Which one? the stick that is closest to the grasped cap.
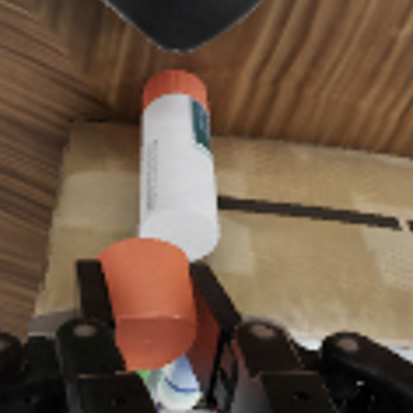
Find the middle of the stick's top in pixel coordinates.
[178, 237]
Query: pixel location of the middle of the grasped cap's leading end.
[140, 270]
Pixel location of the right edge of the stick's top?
[219, 237]
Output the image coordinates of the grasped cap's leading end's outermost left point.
[90, 273]
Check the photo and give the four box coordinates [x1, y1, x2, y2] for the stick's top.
[138, 209, 218, 262]
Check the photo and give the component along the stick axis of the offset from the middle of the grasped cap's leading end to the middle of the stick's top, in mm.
28
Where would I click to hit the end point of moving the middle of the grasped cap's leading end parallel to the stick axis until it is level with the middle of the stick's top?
[143, 200]
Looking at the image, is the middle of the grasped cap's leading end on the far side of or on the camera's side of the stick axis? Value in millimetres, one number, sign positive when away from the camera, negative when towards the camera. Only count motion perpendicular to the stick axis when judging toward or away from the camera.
-17
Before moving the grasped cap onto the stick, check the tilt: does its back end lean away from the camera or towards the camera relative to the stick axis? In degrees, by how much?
1 deg towards
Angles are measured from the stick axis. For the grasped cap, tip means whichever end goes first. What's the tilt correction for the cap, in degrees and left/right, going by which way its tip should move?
6° right
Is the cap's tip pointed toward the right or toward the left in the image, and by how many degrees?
Toward the left, 6°
